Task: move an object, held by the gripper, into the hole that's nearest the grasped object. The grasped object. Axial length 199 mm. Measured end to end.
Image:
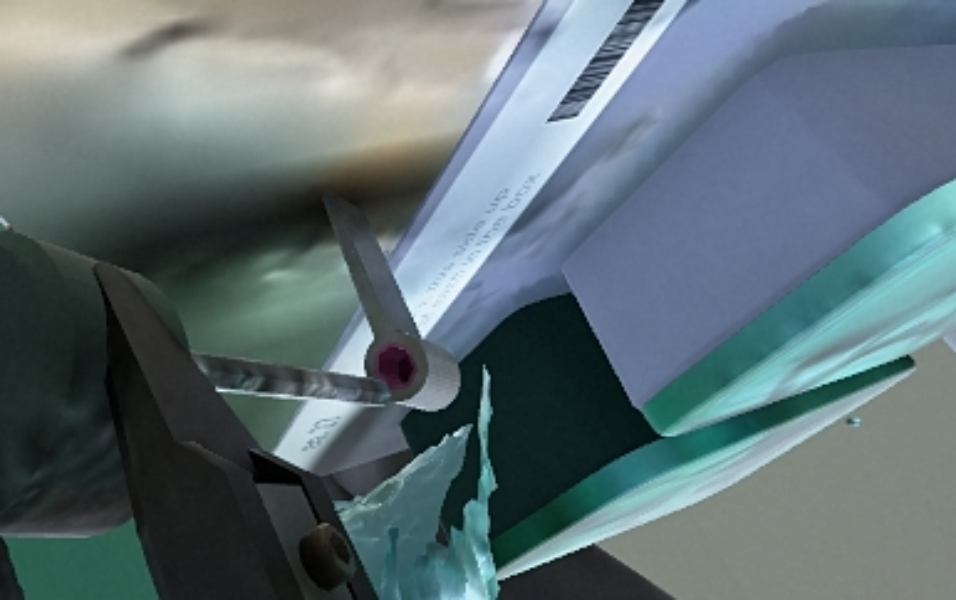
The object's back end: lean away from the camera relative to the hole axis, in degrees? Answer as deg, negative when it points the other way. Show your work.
If it were straight, the object would be seen about 24° from end-on
It's seen about 25° from end-on
Its back end leans 25 - 24 = 1° farther from the camera, so its leading end points closer to the camera
Answer: 1
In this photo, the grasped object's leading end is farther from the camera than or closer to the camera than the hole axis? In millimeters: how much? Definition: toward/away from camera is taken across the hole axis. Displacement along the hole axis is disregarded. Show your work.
Leading end at (378, 393), hole at (395, 365)
Gap along the axis ≈ 1.8 mm
Pushed straight in, it lands at (381, 394)
Its miss has a component of 8.8 px farther from the camera
Scale that way ≈ 4.02 px/mm
Offset = 8.8 / 4.02 = 2.2 mm
Answer: farther, 2.2 mm
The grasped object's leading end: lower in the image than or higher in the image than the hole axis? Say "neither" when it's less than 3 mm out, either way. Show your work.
Leading end at (378, 393), hole at (395, 365)
Gap along the axis ≈ 1.8 mm
Pushed straight in, it lands at (381, 394)
Its miss has a component of 31.3 px down in the image
Scale that way ≈ 4.32 px/mm
Offset = 31.3 / 4.32 = 7.2 mm
Answer: lower
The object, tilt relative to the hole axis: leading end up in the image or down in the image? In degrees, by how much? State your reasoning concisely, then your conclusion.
Leading end at (378, 393)
50 mm back along its center line: (269, 364)
If it were straight, that would be at (276, 367)
The difference has a component of 1.1 px up in the image
At about 5.21 px/mm, that's 1.1 / 5.21 = 0.2 mm
Its back end leans asin(0.2 / 50) = 0° that way
Answer: 0 degrees
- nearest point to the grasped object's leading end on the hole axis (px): (392, 364)
